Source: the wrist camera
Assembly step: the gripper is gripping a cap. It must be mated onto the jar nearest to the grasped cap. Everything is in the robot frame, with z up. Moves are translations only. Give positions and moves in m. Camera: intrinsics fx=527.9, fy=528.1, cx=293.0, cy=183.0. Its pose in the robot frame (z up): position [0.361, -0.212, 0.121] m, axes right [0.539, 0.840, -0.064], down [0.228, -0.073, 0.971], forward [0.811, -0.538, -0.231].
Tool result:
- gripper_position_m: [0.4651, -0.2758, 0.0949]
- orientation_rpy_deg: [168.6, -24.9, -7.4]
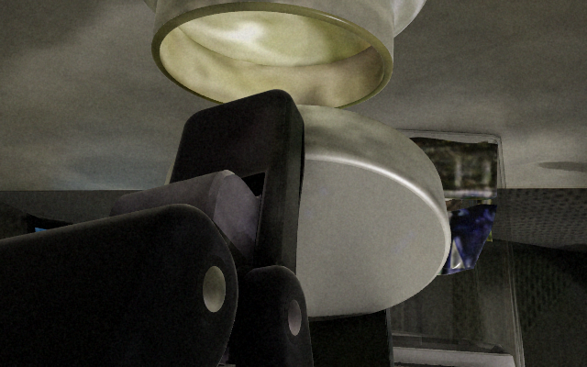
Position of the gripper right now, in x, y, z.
[0.4651, -0.2758, 0.0949]
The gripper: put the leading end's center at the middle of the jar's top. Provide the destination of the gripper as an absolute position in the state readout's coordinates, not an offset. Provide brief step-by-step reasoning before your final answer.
Now at [0.4651, -0.2758, 0.0949]
Move by [-0.0050, -0.0082, -0.0342]
x: 0.4651 - 0.0050 = 0.4601
y: -0.2758 - 0.0082 = -0.2840
z: 0.0949 - 0.0342 = 0.0607
Answer: [0.4601, -0.2840, 0.0607]
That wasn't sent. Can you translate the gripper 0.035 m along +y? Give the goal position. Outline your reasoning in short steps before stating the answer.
Now at [0.4651, -0.2758, 0.0949]
Move by [0.0000, 0.0350, 0.0000]
x: 0.4651 + 0.0000 = 0.4651
y: -0.2758 + 0.0350 = -0.2408
z: 0.0949 + 0.0000 = 0.0949
Answer: [0.4651, -0.2408, 0.0949]
